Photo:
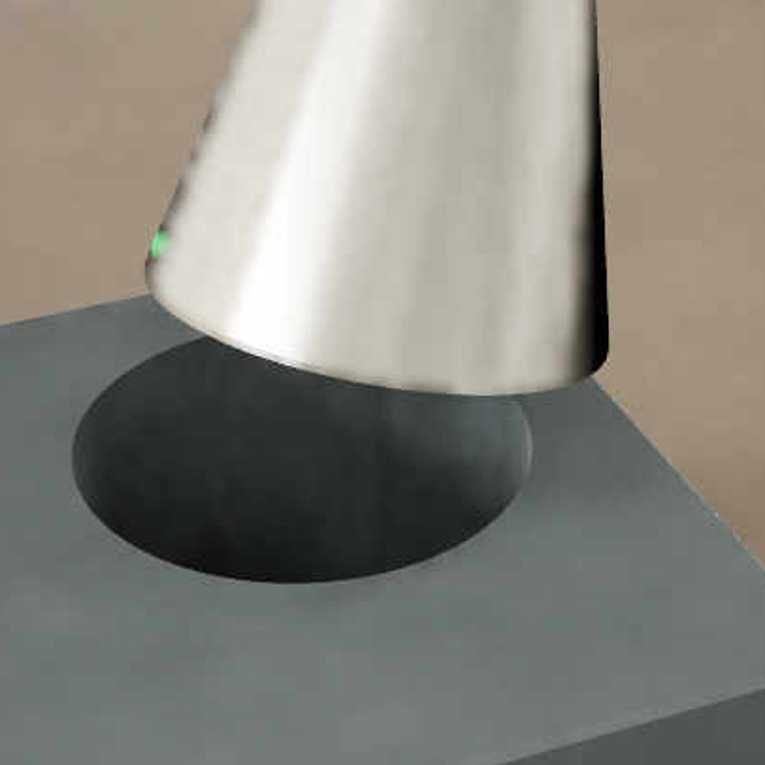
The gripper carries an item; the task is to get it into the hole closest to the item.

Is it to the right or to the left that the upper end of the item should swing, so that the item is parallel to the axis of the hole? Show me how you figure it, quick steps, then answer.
Leading end at [376, 309]
20 mm back along its center line: [419, 73]
If it were straight, that would be at [375, 89]
The difference has a component of 46.5 px to the right
At about 12.56 px/mm, that's 46.5 / 12.56 = 3.7 mm
Its upper end leans asin(3.7 / 20) = 11° that way, so its leading end points to the left
Answer: Left

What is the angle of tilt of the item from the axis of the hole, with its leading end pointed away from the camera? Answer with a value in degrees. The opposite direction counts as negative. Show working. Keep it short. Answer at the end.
If it were straight, the item would be seen about 59° from end-on
It's seen about 73° from end-on
Its upper end leans 73 - 59 = 14° further from the camera, so its leading end points nearer to the camera
Answer: -14

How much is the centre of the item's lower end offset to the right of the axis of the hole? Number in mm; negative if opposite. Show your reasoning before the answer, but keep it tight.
Leading end at [376, 309], hole at [301, 442]
Gap along the axis ≈ 15.8 mm
Pushed straight in, it lands at [378, 463]
Its miss has a component of 75.8 px to the right
Scale that way ≈ 11.17 px/mm
Offset = 75.8 / 11.17 = 6.8 mm
Answer: +6.8

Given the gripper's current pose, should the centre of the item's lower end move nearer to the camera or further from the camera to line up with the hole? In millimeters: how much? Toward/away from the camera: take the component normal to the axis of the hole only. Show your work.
Leading end at [376, 309], hole at [301, 442]
Gap along the axis ≈ 15.8 mm
Pushed straight in, it lands at [378, 463]
Its miss has a component of 22.4 px nearer to the camera
Scale that way ≈ 6.35 px/mm
Offset = 22.4 / 6.35 = 3.5 mm
Answer: Further, 3.5 mm

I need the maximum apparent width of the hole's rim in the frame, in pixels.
460 px

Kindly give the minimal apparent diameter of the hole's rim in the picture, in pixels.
259 px

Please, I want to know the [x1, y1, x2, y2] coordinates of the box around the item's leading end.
[144, 235, 606, 396]

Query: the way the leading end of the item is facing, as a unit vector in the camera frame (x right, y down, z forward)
[-0.17, 0.89, 0.42]

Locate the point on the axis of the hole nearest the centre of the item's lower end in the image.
[296, 289]
